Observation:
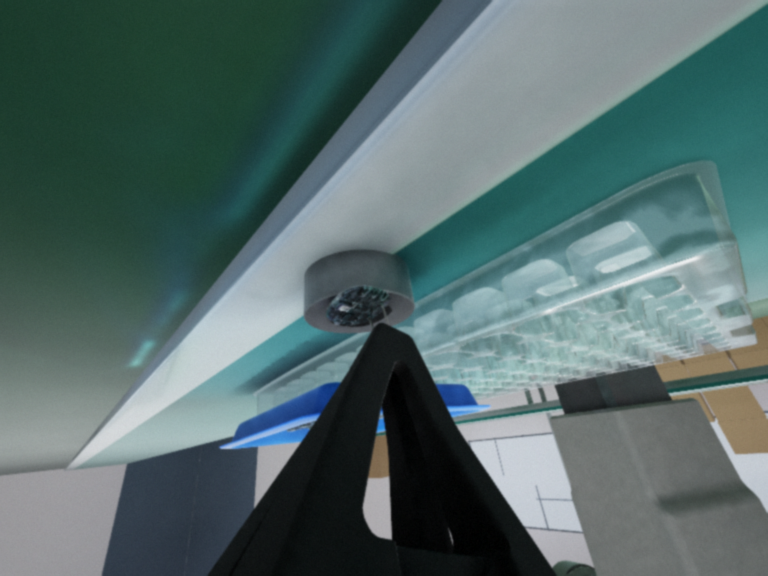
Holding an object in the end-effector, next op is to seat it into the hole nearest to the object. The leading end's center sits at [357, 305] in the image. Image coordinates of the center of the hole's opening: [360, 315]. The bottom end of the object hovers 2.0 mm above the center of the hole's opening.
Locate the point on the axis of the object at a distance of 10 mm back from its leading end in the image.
[362, 329]
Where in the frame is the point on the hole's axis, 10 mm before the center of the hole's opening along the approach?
[362, 338]
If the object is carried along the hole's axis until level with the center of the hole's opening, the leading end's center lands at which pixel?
[357, 300]
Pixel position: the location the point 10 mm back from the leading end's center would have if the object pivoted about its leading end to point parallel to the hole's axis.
[359, 331]
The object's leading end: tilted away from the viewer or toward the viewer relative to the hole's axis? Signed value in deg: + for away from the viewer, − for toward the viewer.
8.3
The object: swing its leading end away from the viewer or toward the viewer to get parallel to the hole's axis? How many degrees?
toward, 8.3 degrees
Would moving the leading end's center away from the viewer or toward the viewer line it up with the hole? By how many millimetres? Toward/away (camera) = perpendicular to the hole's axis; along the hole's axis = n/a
away, 15.3 mm
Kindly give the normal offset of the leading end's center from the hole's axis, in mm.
15.4 mm
